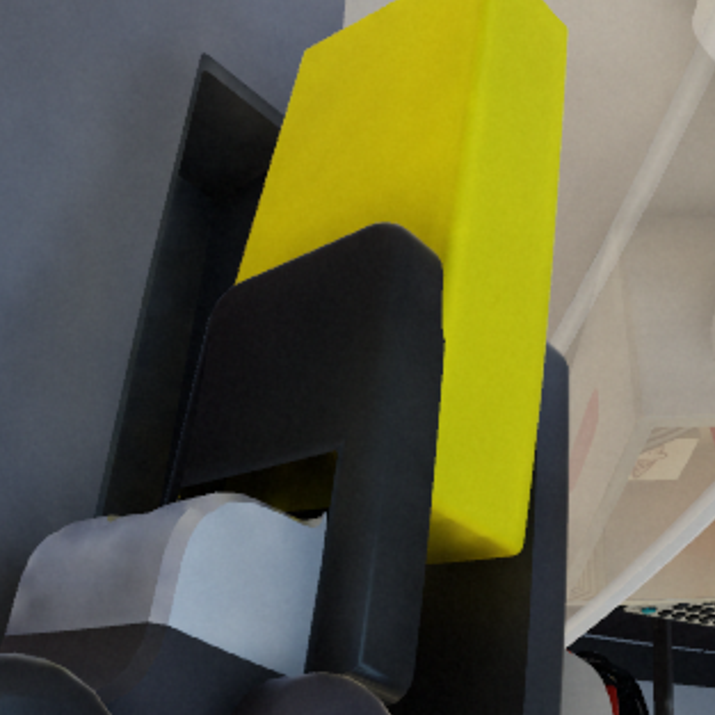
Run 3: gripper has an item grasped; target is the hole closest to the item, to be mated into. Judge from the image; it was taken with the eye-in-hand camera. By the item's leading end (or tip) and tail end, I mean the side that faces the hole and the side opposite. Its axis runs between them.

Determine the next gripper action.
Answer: Swing the item's tail end 5 degrees toward the top of the picture and 6 degrees to the far side, pivoting on its leading end. Shift the item 2.7 mm to the near side. Then guide it straight in.
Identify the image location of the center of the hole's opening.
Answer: (220,318)
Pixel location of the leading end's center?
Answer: (289,289)
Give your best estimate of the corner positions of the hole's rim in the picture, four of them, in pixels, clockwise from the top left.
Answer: (200,65), (306,149), (247,626), (92,561)
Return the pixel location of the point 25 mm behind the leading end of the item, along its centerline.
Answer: (481,222)
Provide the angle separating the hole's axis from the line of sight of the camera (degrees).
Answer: 49 degrees
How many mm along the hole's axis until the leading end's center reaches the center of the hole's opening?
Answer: 8.1 mm
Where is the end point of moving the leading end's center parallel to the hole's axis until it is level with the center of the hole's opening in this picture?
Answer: (236,314)
